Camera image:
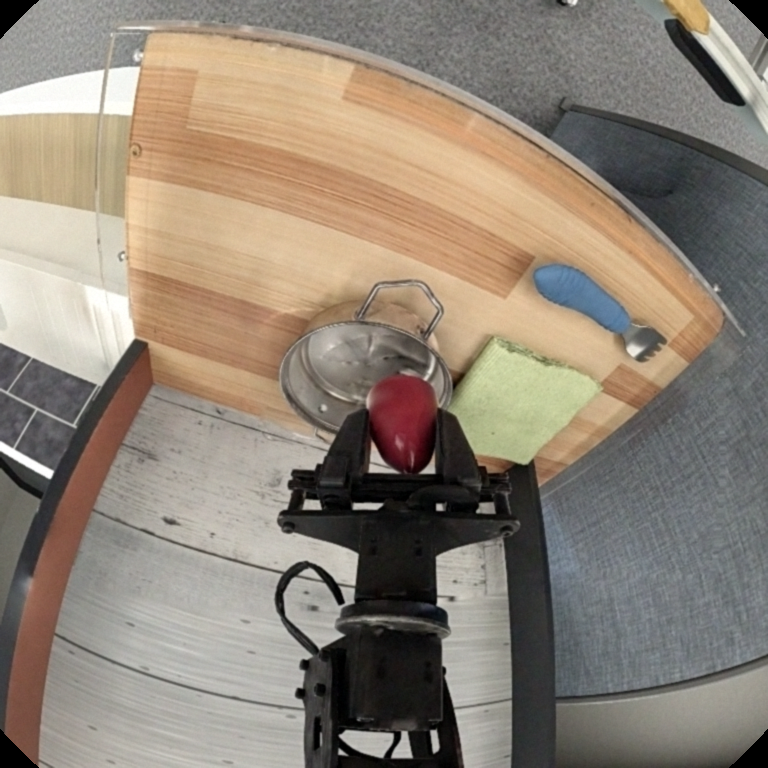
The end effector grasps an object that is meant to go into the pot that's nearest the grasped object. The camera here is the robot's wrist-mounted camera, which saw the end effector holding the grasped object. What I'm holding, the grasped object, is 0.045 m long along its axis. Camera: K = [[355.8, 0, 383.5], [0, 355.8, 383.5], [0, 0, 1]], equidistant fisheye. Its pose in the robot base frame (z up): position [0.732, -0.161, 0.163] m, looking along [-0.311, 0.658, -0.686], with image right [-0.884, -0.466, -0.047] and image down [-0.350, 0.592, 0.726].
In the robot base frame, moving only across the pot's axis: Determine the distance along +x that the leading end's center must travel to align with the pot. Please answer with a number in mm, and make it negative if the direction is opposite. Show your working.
Move right ≈ -21.1 mm, along [-0.90, -0.43, 0.00]
Move to the far side ≈ -4.0 mm, along [-0.43, 0.90, 0.00]
x: -21.1 × -0.9 + -4.0 × -0.43 = 20.7 mm
Final answer: +20.7
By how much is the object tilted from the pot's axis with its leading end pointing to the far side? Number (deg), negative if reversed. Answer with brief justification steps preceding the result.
If it were straight, the object would be seen about 50° from end-on
It's seen about 45° from end-on
Its tail end leans 50 - 45 = 5° to the near side, so its leading end points to the far side
Final answer: +5
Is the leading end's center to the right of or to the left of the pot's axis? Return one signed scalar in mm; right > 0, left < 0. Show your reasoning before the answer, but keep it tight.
Leading end at [402, 402], pot at [365, 392]
Gap along the axis ≈ 2.4 mm
Pushed straight in, it lands at [402, 399]
Its miss has a component of 37.7 px right
Scale that way ≈ 1.79 px/mm
Offset = 37.7 / 1.79 = 21.1 mm
Final answer: +21.1
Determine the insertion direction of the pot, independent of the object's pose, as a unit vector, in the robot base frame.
[0.00, 0.00, -1.00]
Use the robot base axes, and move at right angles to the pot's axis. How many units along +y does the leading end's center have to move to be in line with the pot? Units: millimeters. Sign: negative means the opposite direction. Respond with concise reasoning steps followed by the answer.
Move right ≈ -21.1 mm, along [-0.90, -0.43, 0.00]
Move to the far side ≈ -4.0 mm, along [-0.43, 0.90, 0.00]
y: -21.1 × -0.43 + -4.0 × 0.9 = 5.5 mm
Final answer: +5.5
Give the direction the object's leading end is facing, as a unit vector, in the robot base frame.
[-0.04, 0.07, -1.00]
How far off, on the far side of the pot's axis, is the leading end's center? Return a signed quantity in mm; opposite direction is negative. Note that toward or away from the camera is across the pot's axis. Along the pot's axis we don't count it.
+4.0
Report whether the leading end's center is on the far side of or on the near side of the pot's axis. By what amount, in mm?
far side, 4.0 mm
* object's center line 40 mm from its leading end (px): [401, 460]
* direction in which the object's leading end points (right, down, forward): [0.05, -0.67, 0.74]
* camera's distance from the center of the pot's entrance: 19.8 cm
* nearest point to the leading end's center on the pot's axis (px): [365, 395]
